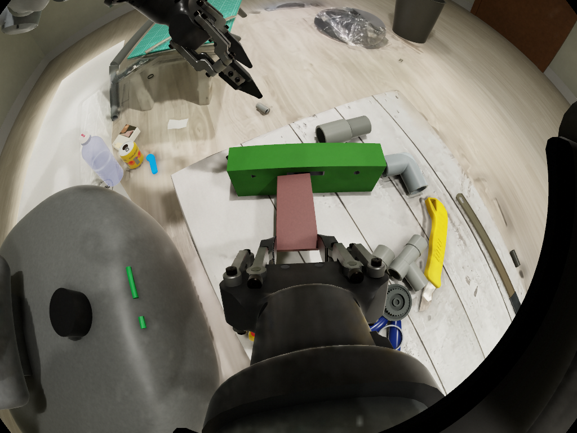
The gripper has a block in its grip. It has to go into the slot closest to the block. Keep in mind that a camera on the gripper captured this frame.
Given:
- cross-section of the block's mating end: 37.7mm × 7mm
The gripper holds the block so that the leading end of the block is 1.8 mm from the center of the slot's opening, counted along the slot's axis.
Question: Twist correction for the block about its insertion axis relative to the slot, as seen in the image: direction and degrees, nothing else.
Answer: clockwise 5°
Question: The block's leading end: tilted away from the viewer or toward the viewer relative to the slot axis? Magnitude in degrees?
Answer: 2° away
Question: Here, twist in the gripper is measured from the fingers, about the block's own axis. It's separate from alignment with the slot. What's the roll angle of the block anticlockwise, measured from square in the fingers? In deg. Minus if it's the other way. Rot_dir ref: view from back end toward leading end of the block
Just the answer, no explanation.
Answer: 5
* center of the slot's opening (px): (305, 173)
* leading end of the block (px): (293, 175)
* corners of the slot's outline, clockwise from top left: (288, 172), (323, 171), (322, 175), (288, 176)
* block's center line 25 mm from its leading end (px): (294, 195)
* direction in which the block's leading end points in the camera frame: [-0.03, -0.91, 0.40]
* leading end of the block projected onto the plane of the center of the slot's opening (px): (293, 174)
